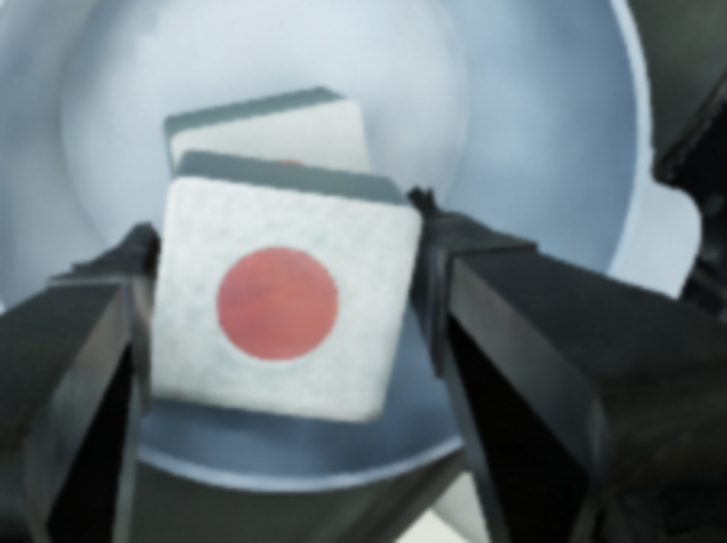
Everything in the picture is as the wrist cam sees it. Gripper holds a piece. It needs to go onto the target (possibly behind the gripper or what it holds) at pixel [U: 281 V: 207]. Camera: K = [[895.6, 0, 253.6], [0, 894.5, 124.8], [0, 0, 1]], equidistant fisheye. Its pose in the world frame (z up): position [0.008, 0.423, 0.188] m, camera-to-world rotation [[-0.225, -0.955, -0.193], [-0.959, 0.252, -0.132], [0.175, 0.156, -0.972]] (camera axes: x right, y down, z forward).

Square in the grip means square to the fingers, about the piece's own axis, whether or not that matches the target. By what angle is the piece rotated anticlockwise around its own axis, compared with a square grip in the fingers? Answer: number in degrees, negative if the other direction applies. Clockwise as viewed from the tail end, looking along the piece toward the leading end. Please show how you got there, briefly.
Across its leading end, its midline runs from (166,247) to (380,276)
Square in the fingers, that would run from (166,269) to (382,254)
So it's rolled about 12° clockwise
=> -12
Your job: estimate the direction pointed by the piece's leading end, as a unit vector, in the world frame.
[-0.03, -0.15, -0.99]
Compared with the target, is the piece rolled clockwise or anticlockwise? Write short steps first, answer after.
Across its leading end, its midline runs from (166,247) to (380,276)
Matched to the target, that would run from (167,279) to (381,243)
So it's rolled about 18° clockwise
=> Clockwise
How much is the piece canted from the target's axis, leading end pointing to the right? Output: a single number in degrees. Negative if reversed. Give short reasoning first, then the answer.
Leading end at (274,262)
20 mm back along its center line: (280,303)
If it were straight, that would be at (300,302)
The difference has a component of 20.2 px to the left
At about 6.47 px/mm, that's 20.2 / 6.47 = 3.1 mm
Its tail end leans asin(3.1 / 20) = 9° that way, so its leading end points to the right
=> +9
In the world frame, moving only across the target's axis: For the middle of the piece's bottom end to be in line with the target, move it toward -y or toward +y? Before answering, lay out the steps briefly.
Move to the right ≈ 4.6 mm, along [-0.23, -0.97, 0.00]
Move toward the bottom of the picture ≈ -5.4 mm, along [-0.97, 0.23, 0.00]
y: 4.6 × -0.97 + -5.4 × 0.23 = -5.7 mm
=> -y
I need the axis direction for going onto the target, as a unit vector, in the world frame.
[0.00, 0.00, -1.00]
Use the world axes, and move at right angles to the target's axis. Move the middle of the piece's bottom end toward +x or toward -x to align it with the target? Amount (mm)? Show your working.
Move to the right ≈ 4.6 mm, along [-0.23, -0.97, 0.00]
Move toward the bottom of the picture ≈ -5.4 mm, along [-0.97, 0.23, 0.00]
x: 4.6 × -0.23 + -5.4 × -0.97 = 4.2 mm
=> 4.2 mm +x
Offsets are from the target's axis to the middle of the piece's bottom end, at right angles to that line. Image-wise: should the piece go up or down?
Up
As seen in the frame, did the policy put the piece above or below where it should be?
Below
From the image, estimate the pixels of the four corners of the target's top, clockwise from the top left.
(167,134), (360,96), (384,273), (203,314)
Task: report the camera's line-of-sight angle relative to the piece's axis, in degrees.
18
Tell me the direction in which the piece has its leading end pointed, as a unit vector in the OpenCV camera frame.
[-0.02, -0.16, 0.99]
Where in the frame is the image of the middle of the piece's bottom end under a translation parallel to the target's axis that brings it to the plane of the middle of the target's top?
(257,235)
